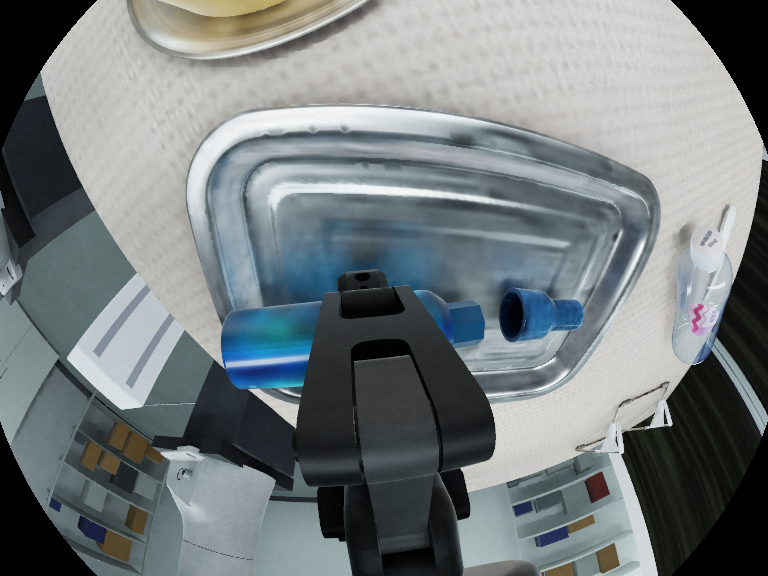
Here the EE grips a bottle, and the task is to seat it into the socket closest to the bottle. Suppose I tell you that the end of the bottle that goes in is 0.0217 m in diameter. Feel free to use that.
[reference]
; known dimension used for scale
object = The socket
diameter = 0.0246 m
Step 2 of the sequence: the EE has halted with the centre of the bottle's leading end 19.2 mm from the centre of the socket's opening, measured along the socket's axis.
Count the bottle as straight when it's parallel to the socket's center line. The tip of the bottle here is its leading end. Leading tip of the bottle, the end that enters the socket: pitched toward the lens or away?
Away
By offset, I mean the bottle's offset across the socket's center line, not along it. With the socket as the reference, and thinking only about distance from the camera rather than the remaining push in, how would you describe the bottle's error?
Further from the camera than the target
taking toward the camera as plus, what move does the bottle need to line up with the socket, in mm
+4.3 mm
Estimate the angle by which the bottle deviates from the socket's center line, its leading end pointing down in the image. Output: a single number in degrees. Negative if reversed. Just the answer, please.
-9
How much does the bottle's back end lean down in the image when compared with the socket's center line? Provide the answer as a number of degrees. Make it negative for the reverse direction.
9
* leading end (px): (475, 322)
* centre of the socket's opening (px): (510, 315)
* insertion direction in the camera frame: [1.00, 0.04, 0.06]
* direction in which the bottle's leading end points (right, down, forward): [0.99, -0.11, 0.13]
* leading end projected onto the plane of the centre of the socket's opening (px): (507, 322)
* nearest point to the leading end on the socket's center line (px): (478, 315)
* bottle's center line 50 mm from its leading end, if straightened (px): (378, 320)
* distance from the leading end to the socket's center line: 5.7 mm
